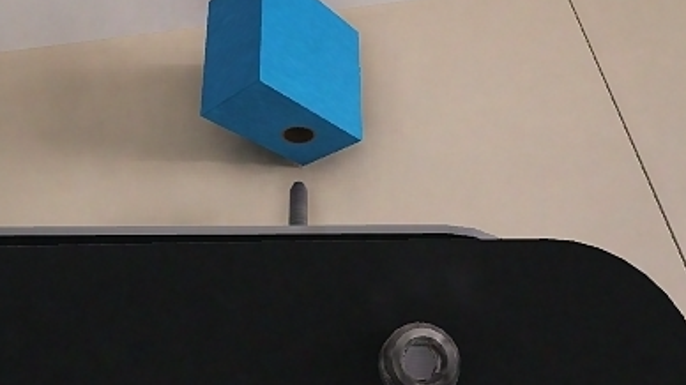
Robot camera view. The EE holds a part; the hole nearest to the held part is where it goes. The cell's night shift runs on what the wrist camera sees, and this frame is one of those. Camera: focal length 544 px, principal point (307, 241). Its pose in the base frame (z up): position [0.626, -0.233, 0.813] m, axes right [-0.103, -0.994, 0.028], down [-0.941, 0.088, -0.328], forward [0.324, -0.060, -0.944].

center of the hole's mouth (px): (298, 135)
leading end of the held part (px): (298, 184)
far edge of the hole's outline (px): (298, 142)
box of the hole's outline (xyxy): [283, 127, 313, 142]
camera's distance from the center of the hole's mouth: 24.8 cm
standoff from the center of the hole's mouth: 23 mm
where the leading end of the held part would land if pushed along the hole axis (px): (299, 138)
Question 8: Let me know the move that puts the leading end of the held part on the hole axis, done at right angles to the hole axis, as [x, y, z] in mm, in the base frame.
[0.0, 0.3, 2.8]
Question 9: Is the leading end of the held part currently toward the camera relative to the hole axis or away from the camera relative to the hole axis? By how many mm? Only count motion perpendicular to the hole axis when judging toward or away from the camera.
away, 3 mm
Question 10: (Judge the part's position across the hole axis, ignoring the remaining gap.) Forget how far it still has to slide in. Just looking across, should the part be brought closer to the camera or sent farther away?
closer
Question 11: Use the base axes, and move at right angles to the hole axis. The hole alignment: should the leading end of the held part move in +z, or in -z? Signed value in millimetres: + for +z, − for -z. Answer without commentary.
3
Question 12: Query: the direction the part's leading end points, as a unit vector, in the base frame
[0.97, -0.11, -0.23]
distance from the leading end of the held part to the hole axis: 3 mm
